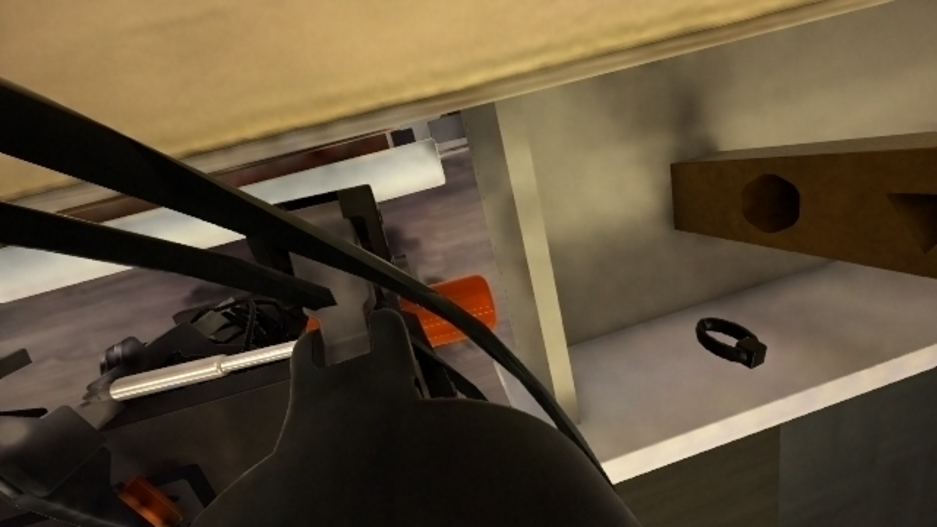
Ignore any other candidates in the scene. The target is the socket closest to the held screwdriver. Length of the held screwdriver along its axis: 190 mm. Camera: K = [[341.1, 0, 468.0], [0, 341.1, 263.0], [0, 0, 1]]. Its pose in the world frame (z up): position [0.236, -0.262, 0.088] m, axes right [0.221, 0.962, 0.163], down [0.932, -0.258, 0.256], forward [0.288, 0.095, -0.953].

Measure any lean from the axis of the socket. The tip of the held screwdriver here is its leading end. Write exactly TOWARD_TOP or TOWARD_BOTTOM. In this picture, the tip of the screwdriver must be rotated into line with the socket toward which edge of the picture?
TOWARD_TOP
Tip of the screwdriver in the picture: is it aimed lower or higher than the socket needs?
lower
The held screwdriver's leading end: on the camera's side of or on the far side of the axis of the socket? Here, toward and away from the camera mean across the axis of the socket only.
Camera's side
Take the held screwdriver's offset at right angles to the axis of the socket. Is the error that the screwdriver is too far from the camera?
No
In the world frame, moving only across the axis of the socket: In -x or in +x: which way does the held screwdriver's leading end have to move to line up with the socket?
-x
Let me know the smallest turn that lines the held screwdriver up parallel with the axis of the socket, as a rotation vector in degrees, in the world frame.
[-2, 0, 2]
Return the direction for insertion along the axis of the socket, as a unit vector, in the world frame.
[0.00, 1.00, 0.00]
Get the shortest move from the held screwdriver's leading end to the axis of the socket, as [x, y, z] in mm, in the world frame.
[-8.4, 0.0, -7.0]
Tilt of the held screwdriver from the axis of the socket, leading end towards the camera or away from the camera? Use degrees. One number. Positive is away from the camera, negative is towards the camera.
-1
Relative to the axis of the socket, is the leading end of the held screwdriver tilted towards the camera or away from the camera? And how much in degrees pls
Towards, 1°
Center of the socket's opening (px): (768, 203)
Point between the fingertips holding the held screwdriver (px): (381, 314)
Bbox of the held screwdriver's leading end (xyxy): [484, 275, 498, 327]
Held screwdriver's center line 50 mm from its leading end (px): (391, 325)
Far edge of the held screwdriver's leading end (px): (487, 301)
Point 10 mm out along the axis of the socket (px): (752, 208)
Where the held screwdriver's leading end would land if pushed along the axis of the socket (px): (780, 220)
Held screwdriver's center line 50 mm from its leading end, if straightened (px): (391, 329)
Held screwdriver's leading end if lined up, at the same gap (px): (484, 281)
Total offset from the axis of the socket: 11 mm
